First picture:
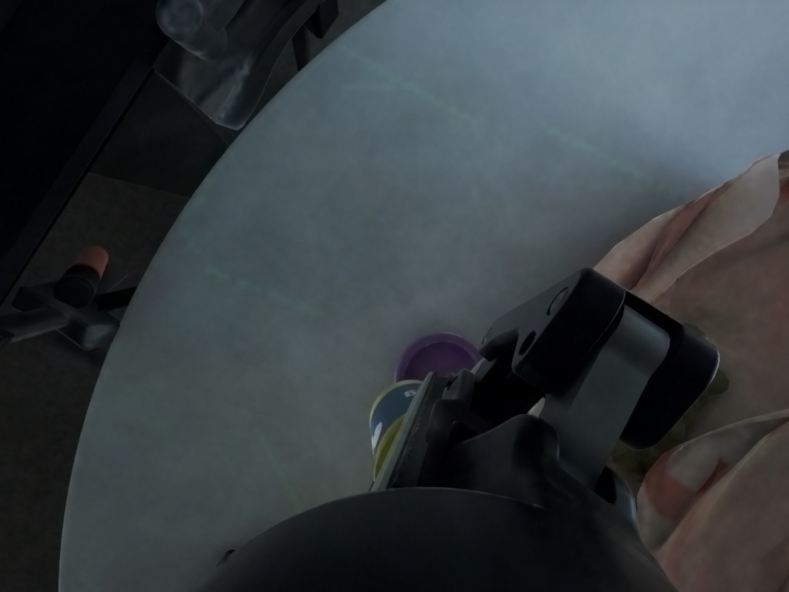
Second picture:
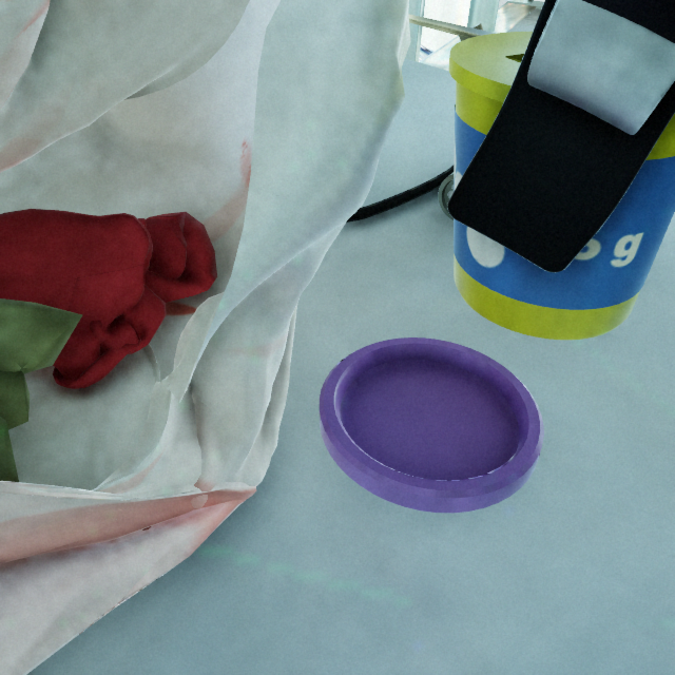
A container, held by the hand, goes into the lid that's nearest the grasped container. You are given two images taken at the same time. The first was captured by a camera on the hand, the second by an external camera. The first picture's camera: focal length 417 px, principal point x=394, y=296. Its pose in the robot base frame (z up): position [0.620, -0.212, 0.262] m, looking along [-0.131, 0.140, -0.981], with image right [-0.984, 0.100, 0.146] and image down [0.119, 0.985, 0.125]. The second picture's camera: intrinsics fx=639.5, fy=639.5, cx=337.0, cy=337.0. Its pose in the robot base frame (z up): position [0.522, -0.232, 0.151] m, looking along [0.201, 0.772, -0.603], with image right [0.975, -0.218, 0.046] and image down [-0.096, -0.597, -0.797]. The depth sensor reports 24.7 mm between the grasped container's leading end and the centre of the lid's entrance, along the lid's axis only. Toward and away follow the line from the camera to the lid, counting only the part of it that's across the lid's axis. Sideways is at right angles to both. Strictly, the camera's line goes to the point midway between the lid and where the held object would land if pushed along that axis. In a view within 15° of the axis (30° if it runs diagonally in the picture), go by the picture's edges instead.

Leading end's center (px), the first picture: x=408, y=417
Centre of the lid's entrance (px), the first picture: x=442, y=381
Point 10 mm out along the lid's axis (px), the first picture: x=447, y=387
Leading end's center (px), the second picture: x=539, y=289
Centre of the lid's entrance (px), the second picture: x=430, y=403
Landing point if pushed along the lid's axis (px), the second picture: x=515, y=375
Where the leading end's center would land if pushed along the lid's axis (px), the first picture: x=400, y=398
